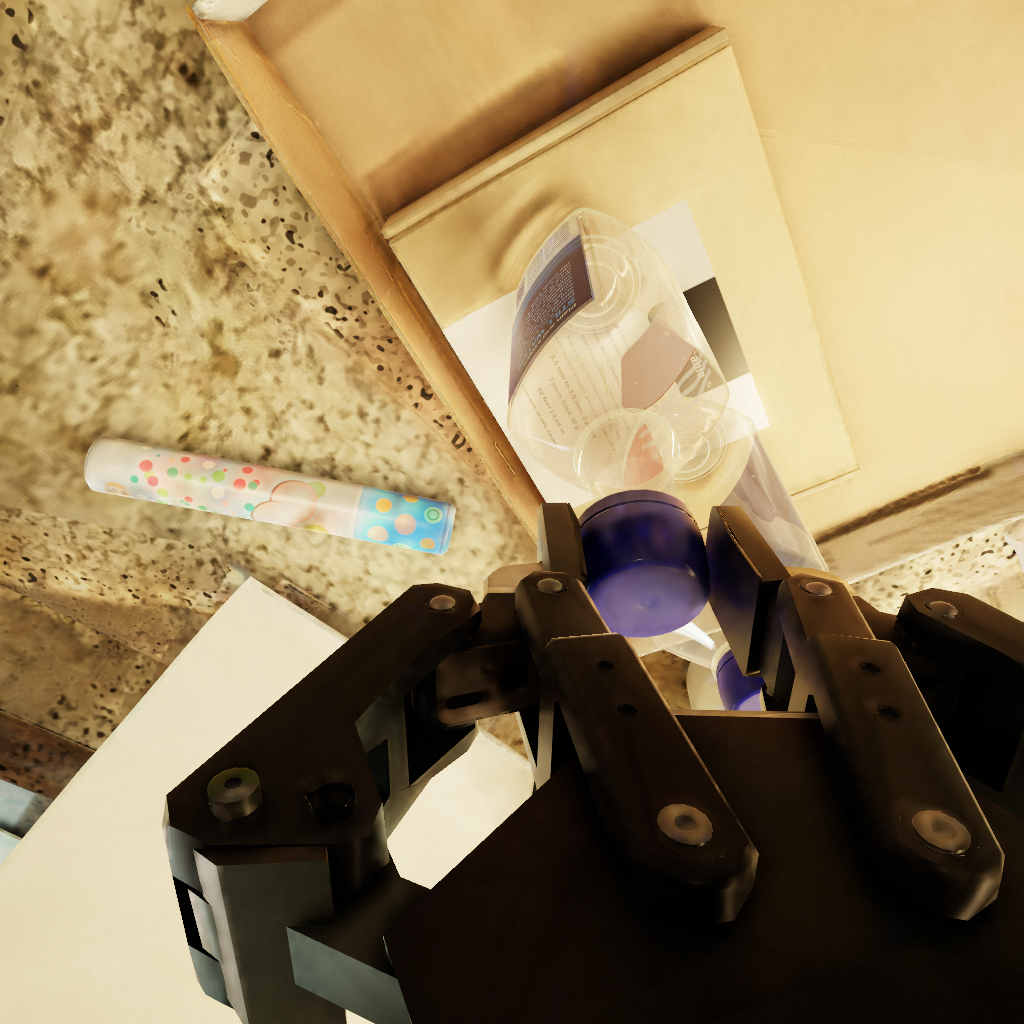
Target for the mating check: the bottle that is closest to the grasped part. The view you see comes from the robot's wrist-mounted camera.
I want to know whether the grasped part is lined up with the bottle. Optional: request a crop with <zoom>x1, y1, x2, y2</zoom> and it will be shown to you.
<zoom>450, 370, 740, 660</zoom>
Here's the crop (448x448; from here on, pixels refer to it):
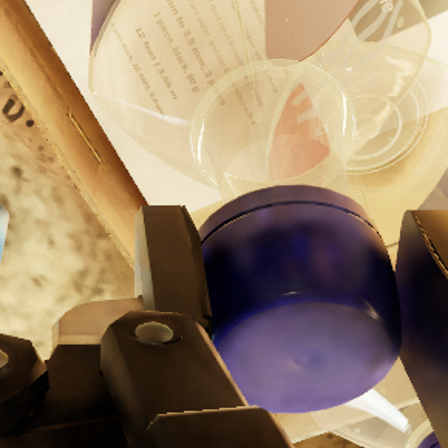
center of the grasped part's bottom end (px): [283, 250]
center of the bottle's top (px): [283, 189]
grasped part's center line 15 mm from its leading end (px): [295, 324]
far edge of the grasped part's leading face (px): [295, 310]
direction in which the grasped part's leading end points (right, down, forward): [0.00, -0.70, 0.71]
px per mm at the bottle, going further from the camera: 4.6
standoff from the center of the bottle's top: 27.1 mm
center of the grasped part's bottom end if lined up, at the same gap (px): [302, 283]
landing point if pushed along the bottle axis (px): [265, 158]
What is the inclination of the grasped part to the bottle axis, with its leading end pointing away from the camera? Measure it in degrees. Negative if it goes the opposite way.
-9
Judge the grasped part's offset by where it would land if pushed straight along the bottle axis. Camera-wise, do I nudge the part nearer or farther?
farther
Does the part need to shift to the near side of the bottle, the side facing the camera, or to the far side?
far
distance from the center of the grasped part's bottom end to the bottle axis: 7.6 mm
